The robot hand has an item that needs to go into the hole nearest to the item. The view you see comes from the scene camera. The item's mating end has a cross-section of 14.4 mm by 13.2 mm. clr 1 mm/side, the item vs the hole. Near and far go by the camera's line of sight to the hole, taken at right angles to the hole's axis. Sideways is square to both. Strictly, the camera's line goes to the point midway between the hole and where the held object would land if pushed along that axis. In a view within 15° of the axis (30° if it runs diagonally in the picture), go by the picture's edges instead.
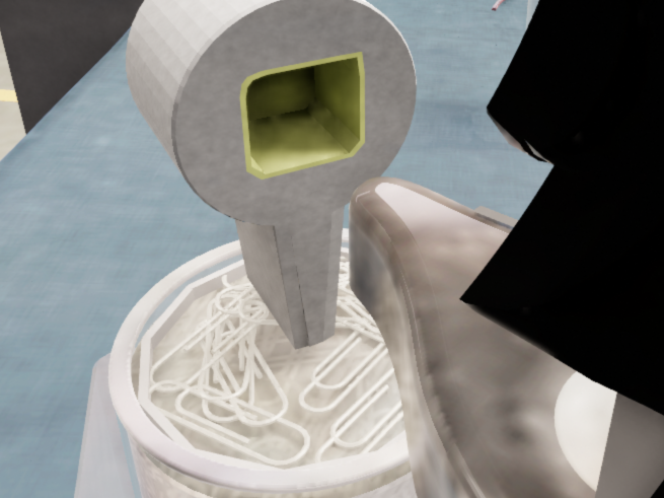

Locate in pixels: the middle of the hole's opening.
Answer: x=306, y=116
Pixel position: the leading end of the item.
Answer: x=366, y=223
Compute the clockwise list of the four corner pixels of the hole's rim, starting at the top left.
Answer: x=244, y=77, x=359, y=56, x=360, y=150, x=252, y=177
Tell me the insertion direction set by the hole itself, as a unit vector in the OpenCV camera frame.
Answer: [-0.58, -0.47, 0.66]
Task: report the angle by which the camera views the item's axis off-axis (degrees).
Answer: 45
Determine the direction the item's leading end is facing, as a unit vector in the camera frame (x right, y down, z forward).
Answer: [-0.65, -0.42, 0.63]
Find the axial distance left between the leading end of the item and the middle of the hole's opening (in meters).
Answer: 0.029
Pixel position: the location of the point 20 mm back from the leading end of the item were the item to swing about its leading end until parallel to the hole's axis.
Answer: x=464, y=331
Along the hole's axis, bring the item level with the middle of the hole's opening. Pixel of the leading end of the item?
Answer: x=267, y=114
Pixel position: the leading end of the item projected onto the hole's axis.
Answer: x=409, y=222
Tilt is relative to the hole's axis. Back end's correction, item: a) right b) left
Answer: b
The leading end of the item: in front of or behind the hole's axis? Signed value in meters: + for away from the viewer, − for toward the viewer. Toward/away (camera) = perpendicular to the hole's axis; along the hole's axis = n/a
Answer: -0.004
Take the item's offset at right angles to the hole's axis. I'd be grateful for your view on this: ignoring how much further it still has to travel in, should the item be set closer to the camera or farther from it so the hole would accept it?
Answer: farther
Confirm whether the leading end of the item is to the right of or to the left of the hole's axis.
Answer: left
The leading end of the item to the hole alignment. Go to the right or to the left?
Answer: right
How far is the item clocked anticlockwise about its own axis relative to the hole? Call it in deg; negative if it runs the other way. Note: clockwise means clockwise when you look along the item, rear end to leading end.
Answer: -1
